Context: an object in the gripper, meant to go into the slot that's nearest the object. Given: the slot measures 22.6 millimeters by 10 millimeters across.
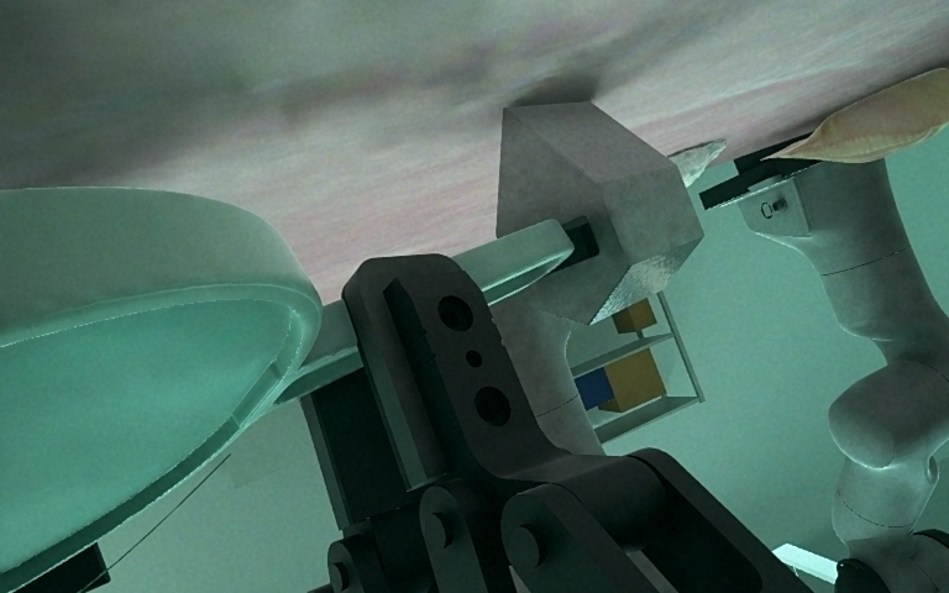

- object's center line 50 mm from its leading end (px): (401, 314)

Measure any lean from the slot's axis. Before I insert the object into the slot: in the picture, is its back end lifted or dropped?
Dropped

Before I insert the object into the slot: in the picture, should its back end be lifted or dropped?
Lifted

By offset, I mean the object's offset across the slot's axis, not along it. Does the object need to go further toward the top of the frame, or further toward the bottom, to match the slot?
Further toward the bottom

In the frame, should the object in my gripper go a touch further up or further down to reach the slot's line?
down
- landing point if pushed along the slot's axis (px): (555, 246)
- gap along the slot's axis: 0.8 mm

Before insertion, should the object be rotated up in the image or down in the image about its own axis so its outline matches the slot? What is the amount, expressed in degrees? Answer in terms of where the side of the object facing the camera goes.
down, 13°

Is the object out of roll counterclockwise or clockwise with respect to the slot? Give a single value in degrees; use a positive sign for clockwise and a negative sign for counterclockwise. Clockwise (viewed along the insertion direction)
-13
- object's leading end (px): (553, 247)

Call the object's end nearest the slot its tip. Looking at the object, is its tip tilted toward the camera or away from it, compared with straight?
toward

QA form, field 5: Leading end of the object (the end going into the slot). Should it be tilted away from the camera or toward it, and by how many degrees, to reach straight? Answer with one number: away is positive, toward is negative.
2°
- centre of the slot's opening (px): (557, 249)
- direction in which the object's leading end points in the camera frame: [0.67, -0.31, 0.68]
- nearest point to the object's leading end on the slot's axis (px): (555, 249)
